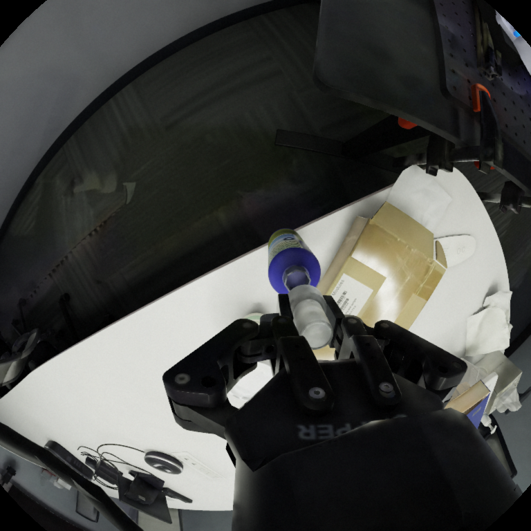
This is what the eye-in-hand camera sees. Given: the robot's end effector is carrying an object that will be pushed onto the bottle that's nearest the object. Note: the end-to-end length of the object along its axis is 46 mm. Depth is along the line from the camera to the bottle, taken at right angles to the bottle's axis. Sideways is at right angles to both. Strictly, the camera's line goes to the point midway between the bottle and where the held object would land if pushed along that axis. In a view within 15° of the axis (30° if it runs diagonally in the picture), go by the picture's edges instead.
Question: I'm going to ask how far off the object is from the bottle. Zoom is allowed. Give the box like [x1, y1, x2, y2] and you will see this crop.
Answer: [230, 260, 350, 380]
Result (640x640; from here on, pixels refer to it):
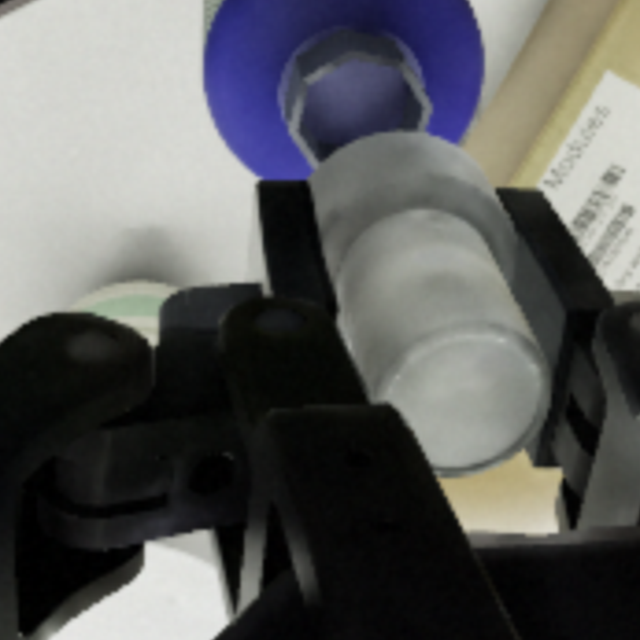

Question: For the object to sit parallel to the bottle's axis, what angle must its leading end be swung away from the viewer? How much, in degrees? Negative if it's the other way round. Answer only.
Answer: -2

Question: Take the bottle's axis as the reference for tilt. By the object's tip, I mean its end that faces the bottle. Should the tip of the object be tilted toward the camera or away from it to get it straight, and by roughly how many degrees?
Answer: Toward the camera, 2°

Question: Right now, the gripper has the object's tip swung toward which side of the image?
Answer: Left

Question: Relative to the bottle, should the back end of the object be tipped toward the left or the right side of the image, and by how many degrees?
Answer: Toward the left side, 2 degrees

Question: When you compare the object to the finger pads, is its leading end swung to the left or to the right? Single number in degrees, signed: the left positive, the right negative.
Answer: 0

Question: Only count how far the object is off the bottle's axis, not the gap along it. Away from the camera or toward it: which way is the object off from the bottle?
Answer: away

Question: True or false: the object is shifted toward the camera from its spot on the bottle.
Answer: False
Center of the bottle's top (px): (360, 119)
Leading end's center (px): (394, 230)
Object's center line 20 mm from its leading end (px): (421, 295)
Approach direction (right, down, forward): [0.00, -0.30, 0.96]
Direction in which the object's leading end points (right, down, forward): [-0.01, -0.25, 0.97]
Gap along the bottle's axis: 35.3 mm
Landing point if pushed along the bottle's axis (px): (362, 133)
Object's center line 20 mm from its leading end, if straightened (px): (418, 302)
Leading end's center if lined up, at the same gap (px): (393, 213)
